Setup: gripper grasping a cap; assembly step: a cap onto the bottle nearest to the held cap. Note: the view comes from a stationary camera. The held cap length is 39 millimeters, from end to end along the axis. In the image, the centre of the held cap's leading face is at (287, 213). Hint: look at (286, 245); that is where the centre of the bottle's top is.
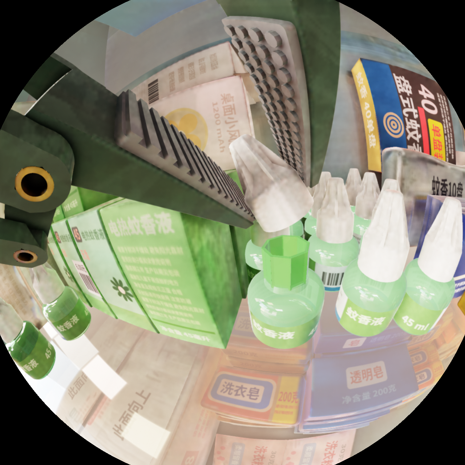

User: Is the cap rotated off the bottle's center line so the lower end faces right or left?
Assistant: right
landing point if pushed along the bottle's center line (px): (288, 235)
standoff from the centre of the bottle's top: 11.1 mm
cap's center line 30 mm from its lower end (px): (250, 156)
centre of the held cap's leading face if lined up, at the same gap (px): (285, 221)
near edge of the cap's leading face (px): (289, 226)
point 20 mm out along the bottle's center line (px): (283, 199)
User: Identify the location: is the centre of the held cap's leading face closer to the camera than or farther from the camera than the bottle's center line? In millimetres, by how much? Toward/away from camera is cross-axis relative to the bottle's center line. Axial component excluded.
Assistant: farther, 9.6 mm
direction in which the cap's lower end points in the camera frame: [0.58, 0.76, 0.28]
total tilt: 27 degrees
